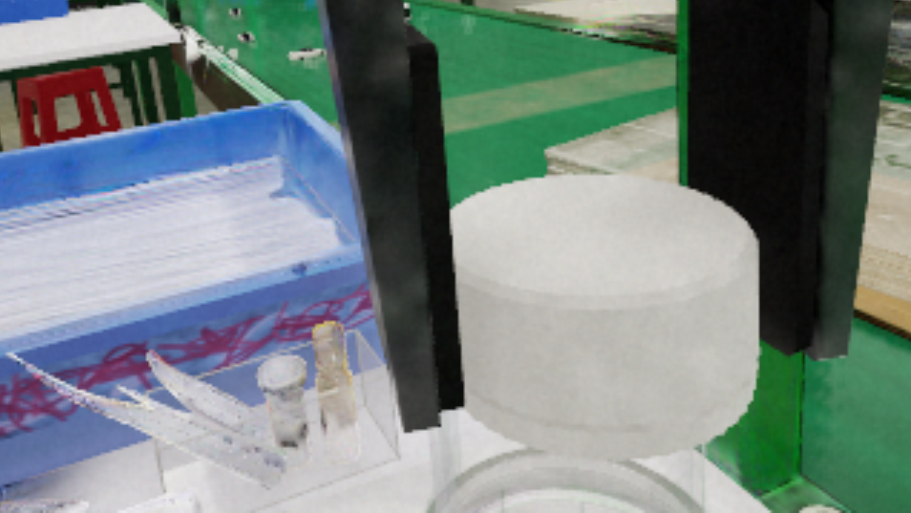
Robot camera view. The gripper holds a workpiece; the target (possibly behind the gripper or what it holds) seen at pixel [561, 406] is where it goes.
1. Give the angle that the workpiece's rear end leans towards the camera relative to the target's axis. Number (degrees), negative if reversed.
-1
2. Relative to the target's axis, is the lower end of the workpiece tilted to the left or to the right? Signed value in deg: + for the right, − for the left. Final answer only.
0
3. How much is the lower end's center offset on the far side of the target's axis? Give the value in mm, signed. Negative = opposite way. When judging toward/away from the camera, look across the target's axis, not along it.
6.4
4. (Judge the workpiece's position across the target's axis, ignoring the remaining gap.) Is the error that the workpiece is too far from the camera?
Yes
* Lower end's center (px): (590, 358)
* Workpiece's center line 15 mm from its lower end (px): (586, 250)
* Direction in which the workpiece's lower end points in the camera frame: [0.10, 0.97, 0.23]
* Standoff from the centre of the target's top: 2.6 mm
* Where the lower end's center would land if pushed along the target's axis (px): (591, 376)
